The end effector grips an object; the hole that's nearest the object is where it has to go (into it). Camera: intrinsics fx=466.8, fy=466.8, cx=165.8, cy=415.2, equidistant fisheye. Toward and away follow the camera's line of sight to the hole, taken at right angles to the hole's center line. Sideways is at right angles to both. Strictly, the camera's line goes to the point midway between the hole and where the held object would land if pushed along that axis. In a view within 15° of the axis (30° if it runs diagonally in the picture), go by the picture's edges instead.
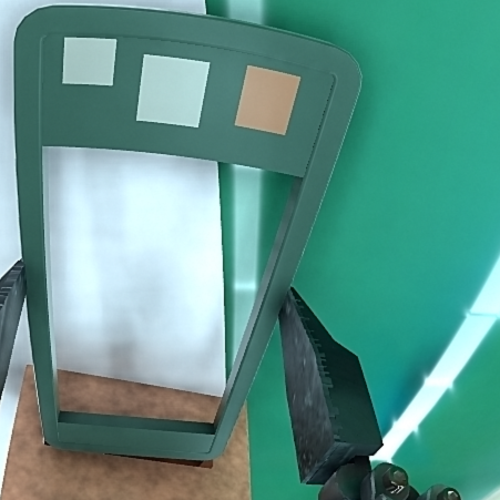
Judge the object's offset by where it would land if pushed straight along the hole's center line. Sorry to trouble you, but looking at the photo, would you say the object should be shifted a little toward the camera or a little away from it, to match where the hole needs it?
away
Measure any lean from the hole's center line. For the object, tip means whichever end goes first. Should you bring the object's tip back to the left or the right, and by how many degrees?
The left, 11°
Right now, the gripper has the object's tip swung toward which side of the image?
Right
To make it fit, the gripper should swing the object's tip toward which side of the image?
Left
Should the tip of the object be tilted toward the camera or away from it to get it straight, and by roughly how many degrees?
Away from the camera, 5°
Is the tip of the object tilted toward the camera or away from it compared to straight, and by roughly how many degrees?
Toward the camera, 5°
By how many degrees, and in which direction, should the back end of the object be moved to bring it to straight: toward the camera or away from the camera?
5°, toward the camera
